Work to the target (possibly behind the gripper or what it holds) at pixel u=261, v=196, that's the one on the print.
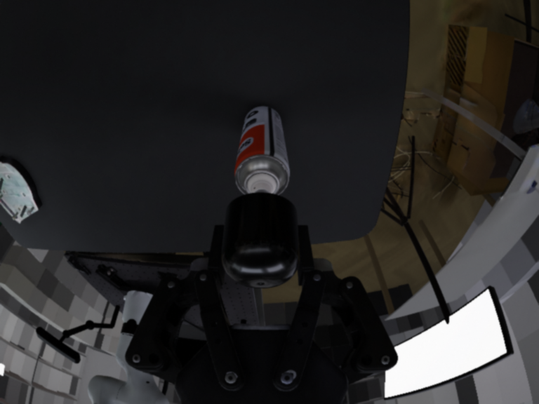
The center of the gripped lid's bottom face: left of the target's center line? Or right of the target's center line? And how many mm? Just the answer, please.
0.2 mm left

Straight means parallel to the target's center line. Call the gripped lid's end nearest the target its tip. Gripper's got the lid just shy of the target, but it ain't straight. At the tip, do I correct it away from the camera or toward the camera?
Away

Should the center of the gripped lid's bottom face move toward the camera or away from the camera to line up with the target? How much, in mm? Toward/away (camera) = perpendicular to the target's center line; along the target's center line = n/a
3.7 mm away

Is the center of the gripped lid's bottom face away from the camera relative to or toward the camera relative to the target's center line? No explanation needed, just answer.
Toward

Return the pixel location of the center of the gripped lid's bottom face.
(261, 215)

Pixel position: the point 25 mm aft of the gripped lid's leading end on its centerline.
(260, 245)

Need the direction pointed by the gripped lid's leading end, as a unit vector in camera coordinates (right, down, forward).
[-0.01, -0.78, 0.62]

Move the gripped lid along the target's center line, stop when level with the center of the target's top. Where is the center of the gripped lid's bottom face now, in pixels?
(261, 192)
